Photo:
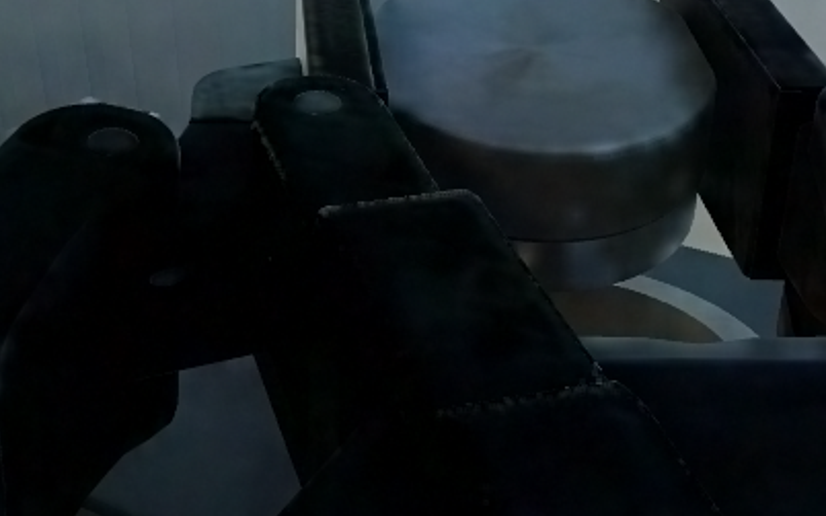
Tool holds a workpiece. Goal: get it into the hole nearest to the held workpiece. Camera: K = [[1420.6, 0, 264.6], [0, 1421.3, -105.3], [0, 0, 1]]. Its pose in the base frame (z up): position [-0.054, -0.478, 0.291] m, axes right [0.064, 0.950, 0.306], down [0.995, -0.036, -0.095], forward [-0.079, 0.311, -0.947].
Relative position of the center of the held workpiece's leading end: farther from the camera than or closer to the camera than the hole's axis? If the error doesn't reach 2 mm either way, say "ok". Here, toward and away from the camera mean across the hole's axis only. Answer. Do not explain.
Closer
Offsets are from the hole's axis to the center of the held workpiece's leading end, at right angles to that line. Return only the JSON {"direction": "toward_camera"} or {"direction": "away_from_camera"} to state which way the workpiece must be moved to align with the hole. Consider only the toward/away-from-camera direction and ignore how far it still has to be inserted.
{"direction": "away_from_camera"}
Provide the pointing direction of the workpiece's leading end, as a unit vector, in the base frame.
[0.87, 0.12, -0.47]
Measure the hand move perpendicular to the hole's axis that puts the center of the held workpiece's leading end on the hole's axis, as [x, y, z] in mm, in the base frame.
[0.0, 6.6, 0.0]
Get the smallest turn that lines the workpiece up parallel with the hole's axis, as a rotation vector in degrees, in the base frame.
[-2, -12, -7]
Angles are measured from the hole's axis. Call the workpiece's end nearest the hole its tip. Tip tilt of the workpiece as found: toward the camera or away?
As found, the tip is tilted 14° away from the camera.
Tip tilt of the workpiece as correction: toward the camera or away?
As correction, the tip should be tilted 14° toward the camera.
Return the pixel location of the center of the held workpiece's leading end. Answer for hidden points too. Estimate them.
(524, 181)
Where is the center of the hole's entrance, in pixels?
(563, 350)
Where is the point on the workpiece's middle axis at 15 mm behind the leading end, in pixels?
(531, 70)
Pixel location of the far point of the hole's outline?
(565, 276)
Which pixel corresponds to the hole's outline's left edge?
(393, 328)
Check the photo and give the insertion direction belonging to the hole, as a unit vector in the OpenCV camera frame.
[-0.02, 0.98, 0.19]
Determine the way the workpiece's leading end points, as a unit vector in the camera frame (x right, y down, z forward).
[0.02, 0.91, 0.42]
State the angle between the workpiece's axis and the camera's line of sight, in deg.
54°
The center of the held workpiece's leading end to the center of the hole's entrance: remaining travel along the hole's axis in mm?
22.0 mm
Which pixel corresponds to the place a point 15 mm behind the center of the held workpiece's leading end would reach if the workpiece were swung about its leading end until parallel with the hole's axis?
(532, 56)
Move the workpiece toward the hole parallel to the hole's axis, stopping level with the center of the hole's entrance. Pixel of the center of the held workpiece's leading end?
(513, 358)
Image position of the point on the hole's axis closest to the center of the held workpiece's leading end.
(575, 176)
